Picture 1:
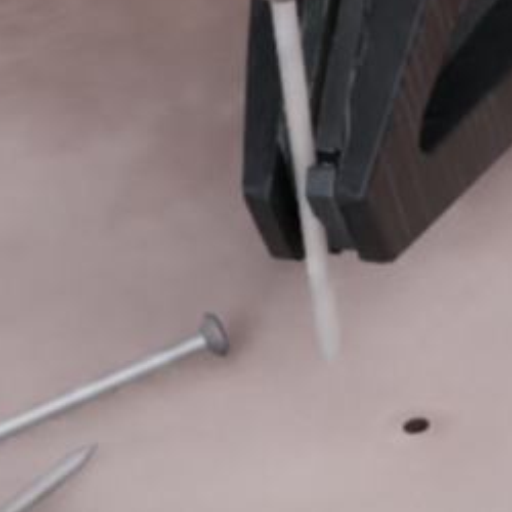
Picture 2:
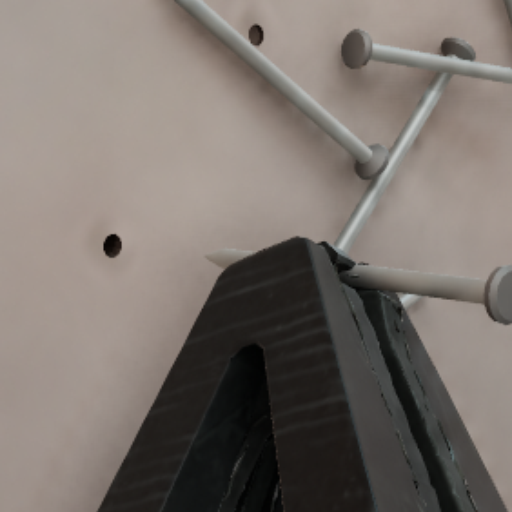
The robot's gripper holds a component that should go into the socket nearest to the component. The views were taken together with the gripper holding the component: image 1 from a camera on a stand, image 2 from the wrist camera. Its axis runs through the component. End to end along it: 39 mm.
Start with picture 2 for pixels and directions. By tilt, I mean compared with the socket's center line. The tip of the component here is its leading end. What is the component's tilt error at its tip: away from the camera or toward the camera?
The tip is off by 5° away from the camera.
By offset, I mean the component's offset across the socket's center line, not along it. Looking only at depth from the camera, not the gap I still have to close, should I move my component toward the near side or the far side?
Toward the near side.
